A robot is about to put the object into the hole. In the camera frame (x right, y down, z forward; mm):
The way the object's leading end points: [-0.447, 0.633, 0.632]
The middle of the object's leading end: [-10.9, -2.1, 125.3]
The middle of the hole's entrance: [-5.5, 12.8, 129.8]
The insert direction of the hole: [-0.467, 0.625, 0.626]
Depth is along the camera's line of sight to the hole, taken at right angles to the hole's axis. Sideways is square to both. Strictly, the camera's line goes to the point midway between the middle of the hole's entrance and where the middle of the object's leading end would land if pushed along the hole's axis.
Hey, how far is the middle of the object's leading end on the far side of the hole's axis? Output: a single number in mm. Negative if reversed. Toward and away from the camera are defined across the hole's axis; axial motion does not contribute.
2.4
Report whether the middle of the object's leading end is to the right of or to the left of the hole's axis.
left
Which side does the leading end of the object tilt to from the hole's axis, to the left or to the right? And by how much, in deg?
1 deg right
